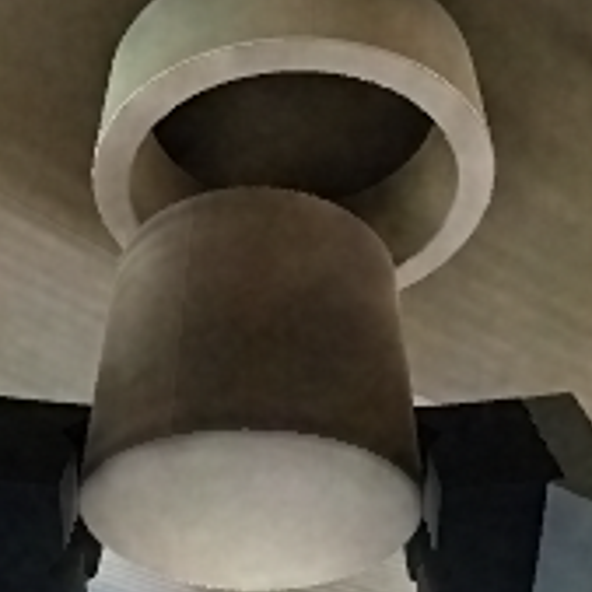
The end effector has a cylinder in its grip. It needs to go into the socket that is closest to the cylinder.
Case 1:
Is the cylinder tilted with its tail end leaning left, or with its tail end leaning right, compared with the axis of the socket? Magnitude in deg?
0.1 deg left
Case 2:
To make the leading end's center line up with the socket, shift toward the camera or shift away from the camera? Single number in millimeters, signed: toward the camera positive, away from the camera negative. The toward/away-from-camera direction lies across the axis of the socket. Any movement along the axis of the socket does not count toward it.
10.7
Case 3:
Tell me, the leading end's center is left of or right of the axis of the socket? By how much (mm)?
4.0 mm left
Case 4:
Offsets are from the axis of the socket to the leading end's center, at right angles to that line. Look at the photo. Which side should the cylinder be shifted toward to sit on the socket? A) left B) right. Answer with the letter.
B
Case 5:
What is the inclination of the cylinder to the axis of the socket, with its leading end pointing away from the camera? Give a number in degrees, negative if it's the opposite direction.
5.8
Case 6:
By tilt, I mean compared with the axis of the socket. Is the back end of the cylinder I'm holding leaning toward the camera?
Yes.
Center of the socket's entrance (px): (294, 197)
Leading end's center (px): (256, 286)
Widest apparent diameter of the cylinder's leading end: 278 px
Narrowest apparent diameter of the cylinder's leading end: 187 px
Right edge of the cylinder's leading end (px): (395, 283)
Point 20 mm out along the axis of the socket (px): (298, 363)
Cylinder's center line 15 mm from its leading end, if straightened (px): (254, 406)
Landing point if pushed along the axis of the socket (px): (256, 263)
